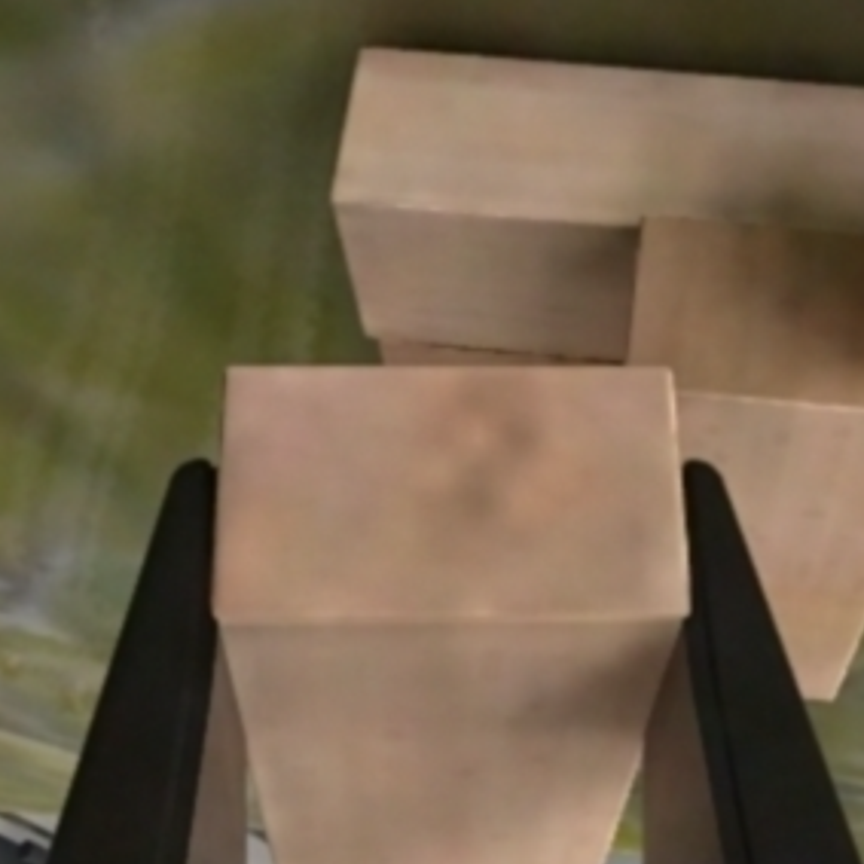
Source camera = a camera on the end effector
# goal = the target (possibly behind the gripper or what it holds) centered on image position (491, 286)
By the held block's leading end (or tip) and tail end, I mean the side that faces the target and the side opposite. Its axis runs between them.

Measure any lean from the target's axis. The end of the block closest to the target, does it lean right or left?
It leans left.
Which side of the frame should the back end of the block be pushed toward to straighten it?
Left
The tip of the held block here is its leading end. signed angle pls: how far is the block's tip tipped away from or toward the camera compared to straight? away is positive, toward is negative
+5.1°
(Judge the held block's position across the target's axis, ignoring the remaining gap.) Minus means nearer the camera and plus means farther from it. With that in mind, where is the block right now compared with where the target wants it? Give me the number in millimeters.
-10 mm
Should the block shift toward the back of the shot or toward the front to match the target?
Toward the back
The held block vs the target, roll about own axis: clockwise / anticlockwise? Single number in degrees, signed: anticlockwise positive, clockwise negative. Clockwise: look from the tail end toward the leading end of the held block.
-4.4
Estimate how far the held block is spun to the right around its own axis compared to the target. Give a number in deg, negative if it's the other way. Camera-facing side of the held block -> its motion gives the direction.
+4.4
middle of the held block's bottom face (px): (439, 624)
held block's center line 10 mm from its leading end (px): (441, 760)
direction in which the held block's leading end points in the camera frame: [-0.03, -0.88, 0.48]
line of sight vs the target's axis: 62.2 degrees
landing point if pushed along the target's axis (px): (498, 228)
